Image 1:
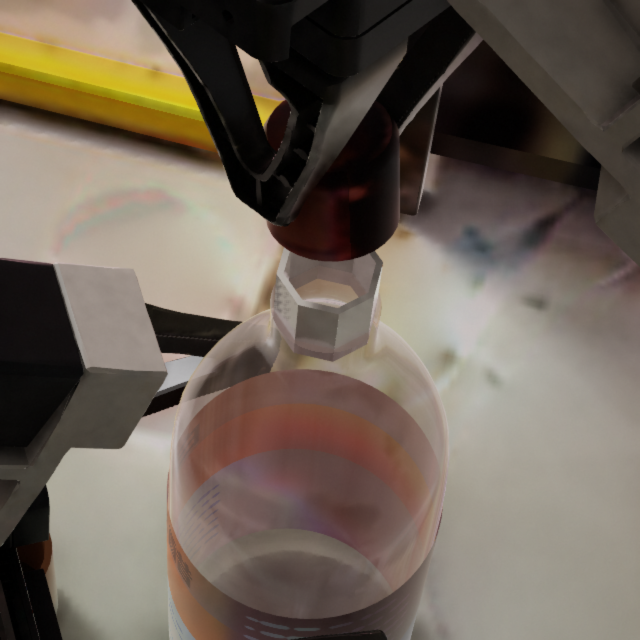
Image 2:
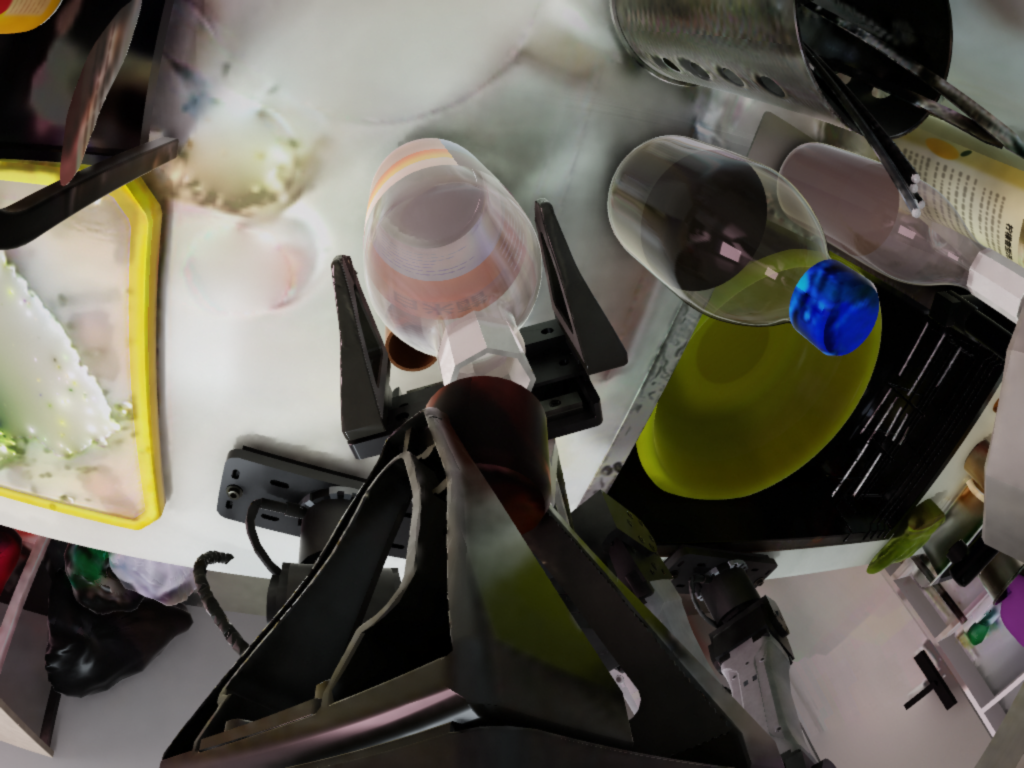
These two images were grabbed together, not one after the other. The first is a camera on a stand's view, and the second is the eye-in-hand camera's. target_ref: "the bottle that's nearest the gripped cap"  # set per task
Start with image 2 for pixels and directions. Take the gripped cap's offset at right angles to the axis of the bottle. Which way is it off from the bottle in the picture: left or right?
Left
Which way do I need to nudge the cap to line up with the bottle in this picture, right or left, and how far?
Right, 4.2 mm
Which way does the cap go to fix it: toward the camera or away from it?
Away from the camera, 0.9 mm.
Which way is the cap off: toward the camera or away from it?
Toward the camera, 0.9 mm.
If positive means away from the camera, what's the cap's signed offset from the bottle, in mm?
-0.9 mm
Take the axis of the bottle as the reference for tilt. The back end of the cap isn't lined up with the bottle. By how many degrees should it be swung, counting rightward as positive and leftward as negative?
+12.6°
